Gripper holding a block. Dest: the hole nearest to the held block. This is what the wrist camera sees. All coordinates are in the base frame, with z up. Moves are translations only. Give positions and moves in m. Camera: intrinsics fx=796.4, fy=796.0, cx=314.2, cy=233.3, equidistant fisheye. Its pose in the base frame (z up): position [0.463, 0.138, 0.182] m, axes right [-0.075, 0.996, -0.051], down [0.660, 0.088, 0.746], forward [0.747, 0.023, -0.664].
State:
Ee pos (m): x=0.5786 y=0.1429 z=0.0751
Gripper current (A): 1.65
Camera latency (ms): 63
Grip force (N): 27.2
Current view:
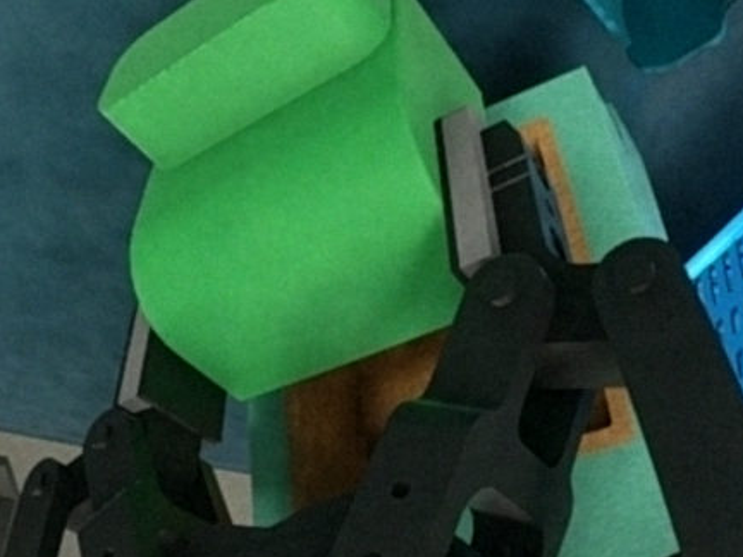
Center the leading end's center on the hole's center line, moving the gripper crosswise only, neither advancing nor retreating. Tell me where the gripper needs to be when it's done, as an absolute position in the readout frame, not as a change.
x=0.5779 y=0.1497 z=0.0914
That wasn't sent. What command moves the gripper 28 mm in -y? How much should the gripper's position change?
x=0.0000 y=-0.0280 z=0.0000
